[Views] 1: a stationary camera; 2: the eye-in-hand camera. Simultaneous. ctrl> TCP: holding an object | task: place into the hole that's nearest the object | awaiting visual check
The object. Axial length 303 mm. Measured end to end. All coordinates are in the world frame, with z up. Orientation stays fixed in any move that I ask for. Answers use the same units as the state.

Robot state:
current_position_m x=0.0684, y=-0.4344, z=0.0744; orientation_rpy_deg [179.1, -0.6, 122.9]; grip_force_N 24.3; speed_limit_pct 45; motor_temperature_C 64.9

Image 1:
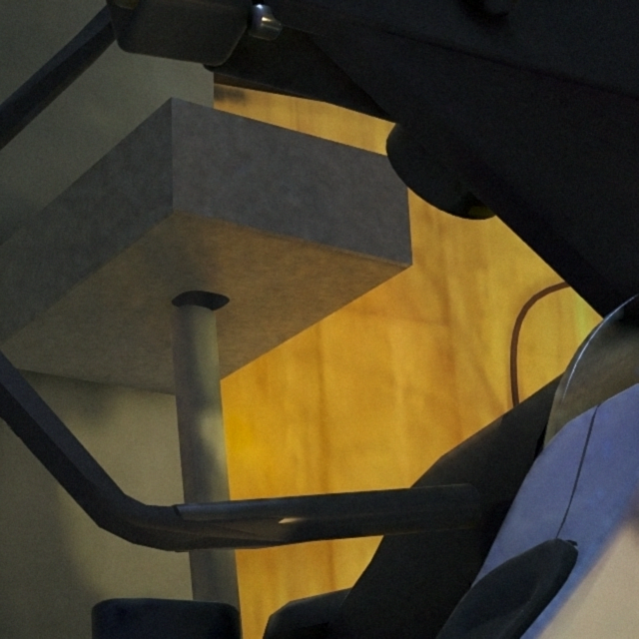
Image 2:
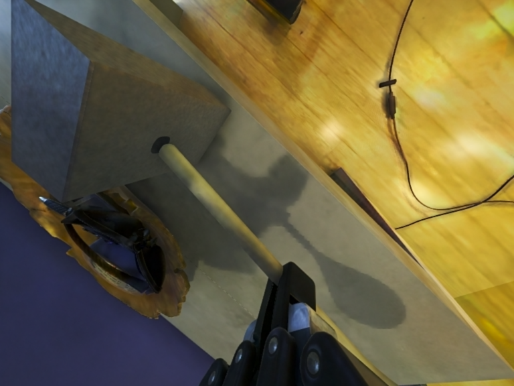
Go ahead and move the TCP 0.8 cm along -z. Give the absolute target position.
x=0.0684, y=-0.4344, z=0.0664
